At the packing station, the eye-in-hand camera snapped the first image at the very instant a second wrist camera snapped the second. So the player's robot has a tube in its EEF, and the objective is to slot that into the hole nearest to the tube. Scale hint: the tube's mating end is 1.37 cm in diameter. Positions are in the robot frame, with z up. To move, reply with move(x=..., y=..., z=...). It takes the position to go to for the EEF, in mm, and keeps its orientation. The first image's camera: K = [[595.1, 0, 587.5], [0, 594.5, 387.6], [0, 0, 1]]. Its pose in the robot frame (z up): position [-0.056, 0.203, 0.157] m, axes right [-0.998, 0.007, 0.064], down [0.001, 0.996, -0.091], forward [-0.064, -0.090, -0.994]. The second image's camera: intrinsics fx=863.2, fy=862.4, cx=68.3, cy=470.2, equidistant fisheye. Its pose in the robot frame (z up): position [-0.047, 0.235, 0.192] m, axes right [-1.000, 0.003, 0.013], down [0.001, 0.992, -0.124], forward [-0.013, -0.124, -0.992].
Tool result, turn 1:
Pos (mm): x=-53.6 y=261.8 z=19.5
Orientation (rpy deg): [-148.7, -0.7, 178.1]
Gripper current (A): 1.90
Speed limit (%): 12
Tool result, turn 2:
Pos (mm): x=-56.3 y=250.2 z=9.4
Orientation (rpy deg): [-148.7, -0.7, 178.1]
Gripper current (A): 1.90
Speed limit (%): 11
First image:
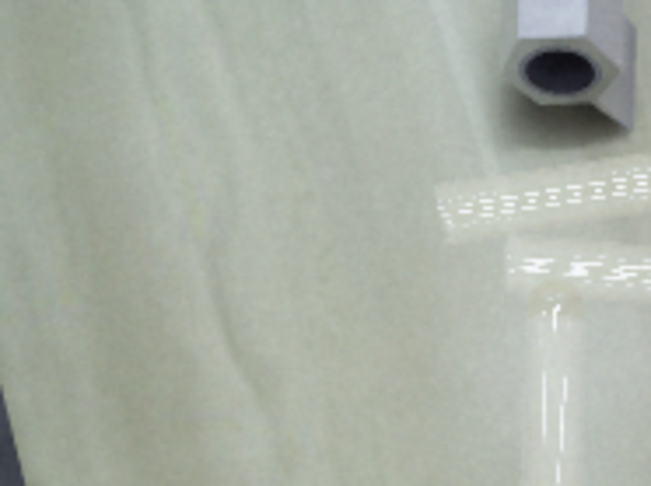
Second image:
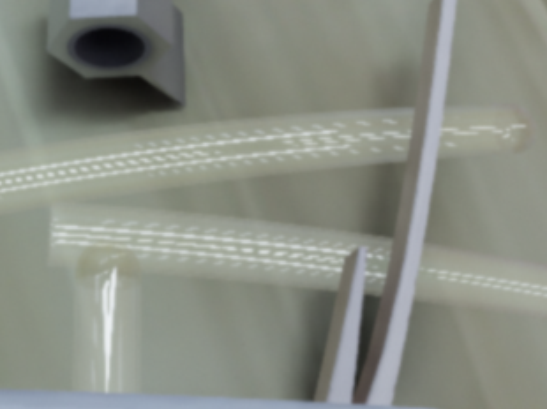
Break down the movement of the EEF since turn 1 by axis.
x=-2.7 y=-11.6 z=-10.1
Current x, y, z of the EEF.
x=-56.3 y=250.2 z=9.4
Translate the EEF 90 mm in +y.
move(x=-56.3, y=340.2, z=9.4)
